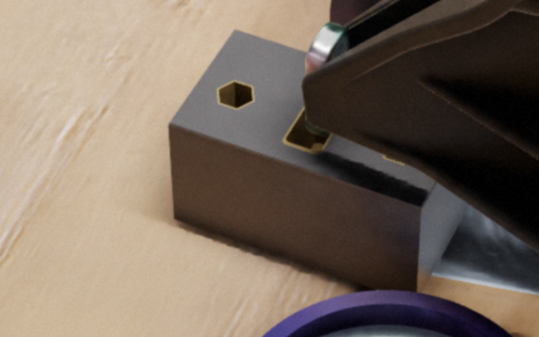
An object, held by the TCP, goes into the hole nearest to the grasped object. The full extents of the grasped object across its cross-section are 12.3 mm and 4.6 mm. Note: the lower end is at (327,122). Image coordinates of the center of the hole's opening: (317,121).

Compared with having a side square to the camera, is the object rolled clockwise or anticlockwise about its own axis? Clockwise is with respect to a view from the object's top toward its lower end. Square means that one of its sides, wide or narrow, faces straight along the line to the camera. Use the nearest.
Clockwise
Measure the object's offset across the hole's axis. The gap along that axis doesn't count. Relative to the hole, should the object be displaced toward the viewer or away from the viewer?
Away from the viewer
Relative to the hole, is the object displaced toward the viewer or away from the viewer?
Toward the viewer
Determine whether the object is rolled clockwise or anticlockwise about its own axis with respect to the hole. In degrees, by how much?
2.2 deg clockwise
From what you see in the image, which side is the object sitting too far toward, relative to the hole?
The right
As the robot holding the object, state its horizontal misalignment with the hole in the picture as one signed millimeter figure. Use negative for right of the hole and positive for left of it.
-2.2 mm
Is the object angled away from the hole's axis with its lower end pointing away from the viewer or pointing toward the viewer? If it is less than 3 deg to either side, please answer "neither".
neither
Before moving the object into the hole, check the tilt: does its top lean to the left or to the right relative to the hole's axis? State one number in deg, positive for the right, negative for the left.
-0.5
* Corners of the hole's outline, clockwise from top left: (315,92), (350,103), (319,152), (284,140)
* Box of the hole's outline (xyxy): [284, 92, 350, 152]
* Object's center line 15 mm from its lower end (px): (327,72)
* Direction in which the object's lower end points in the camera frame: [-0.01, 0.69, 0.72]
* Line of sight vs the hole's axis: 44.1 deg
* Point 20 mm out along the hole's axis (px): (317,53)
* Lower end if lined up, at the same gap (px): (317,116)
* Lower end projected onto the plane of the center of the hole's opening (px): (327,127)
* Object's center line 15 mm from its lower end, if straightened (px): (328,72)
